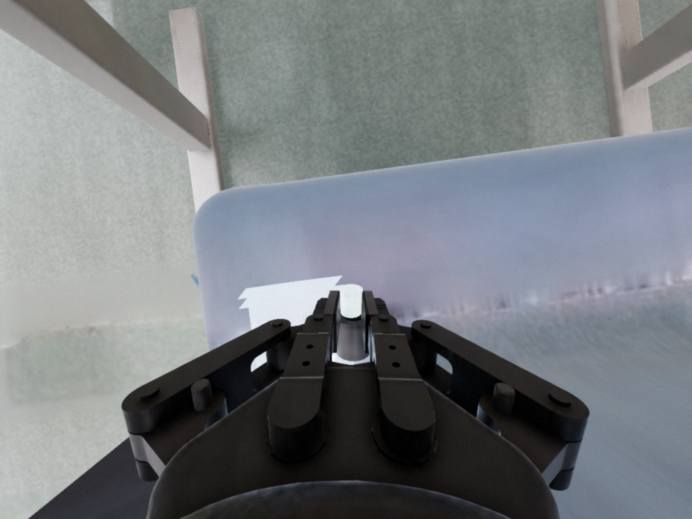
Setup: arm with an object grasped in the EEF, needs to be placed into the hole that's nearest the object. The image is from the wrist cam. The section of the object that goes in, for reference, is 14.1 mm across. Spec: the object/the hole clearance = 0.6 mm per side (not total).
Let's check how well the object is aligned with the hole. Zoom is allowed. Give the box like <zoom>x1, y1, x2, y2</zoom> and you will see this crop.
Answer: <zoom>310, 270, 410, 370</zoom>
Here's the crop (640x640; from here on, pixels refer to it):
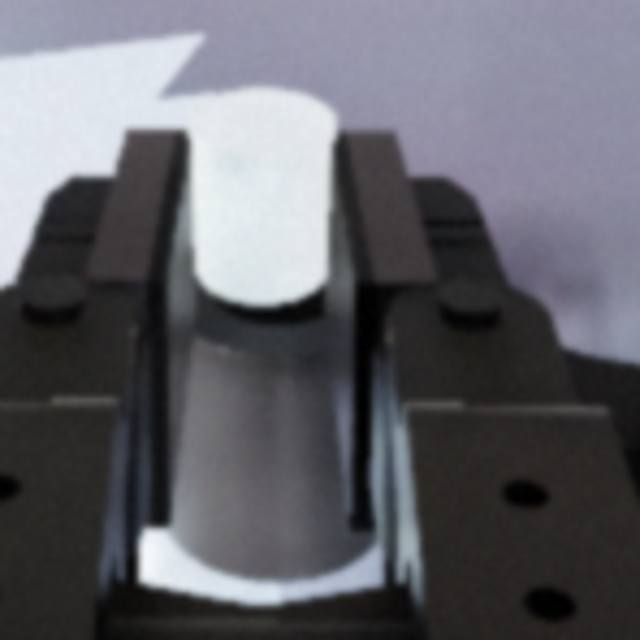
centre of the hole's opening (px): (277, 286)
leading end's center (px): (262, 271)
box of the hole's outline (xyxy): [207, 250, 347, 325]
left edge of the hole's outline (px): (206, 284)
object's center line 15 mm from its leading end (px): (262, 141)
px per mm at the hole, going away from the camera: 4.9
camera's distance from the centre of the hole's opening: 17.2 cm
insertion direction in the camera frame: [-0.01, 0.95, 0.32]
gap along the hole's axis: 6.6 mm
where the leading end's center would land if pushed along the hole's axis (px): (261, 327)
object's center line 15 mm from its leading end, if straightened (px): (263, 139)
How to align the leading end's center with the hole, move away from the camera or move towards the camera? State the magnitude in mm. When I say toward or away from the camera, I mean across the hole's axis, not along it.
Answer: away, 8.2 mm
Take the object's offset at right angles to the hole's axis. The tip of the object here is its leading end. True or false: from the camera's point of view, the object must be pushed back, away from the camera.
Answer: True
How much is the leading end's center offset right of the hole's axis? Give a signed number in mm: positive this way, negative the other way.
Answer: -1.6
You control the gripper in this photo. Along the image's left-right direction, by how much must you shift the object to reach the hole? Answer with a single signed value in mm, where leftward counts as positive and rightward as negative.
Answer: -1.6 mm
